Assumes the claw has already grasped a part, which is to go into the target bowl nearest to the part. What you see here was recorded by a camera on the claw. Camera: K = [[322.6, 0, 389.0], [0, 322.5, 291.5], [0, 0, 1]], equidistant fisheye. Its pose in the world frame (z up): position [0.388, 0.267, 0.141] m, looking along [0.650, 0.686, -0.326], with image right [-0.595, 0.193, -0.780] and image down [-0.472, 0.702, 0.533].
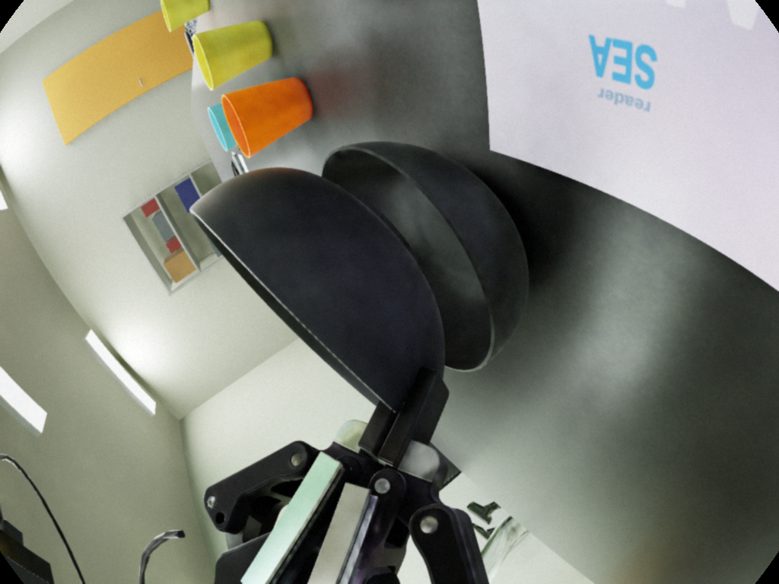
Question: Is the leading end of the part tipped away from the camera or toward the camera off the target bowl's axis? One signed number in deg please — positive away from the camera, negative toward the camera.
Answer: 1

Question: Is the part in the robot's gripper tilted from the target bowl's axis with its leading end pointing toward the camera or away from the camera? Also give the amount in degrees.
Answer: away, 1°

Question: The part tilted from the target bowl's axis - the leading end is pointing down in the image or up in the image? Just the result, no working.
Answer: up

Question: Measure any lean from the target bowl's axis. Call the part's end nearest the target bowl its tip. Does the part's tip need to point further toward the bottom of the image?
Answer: Yes

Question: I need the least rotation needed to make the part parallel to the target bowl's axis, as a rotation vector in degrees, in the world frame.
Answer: [9, 9, 0]

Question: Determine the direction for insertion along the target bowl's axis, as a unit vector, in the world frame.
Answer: [0.00, 0.00, -1.00]

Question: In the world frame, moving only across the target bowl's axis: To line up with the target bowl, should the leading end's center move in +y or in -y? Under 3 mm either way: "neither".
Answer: +y

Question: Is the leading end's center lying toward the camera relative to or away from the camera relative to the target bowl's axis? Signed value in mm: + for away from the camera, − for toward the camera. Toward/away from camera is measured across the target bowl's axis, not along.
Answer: -15

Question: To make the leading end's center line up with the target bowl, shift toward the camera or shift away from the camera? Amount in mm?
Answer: away, 15 mm

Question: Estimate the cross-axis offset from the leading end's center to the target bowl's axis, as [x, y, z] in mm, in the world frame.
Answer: [-2.8, 27.3, 0.0]

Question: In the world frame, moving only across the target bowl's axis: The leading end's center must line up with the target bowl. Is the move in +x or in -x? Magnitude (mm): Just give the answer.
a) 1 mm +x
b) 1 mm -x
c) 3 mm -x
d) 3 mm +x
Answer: c

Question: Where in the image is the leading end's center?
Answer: (363, 245)

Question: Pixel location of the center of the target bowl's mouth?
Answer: (393, 269)

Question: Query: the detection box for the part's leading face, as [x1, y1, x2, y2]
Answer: [309, 181, 426, 300]

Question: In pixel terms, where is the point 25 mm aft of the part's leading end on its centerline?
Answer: (334, 273)

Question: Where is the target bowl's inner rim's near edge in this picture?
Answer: (460, 238)

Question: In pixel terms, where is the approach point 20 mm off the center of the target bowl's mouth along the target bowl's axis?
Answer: (369, 285)

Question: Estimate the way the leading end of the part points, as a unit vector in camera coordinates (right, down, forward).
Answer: [0.64, -0.70, 0.32]

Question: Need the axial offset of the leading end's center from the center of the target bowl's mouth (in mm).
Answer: 15 mm

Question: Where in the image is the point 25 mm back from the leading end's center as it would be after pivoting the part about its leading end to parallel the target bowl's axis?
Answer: (328, 266)

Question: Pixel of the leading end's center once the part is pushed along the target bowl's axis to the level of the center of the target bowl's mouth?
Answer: (382, 233)
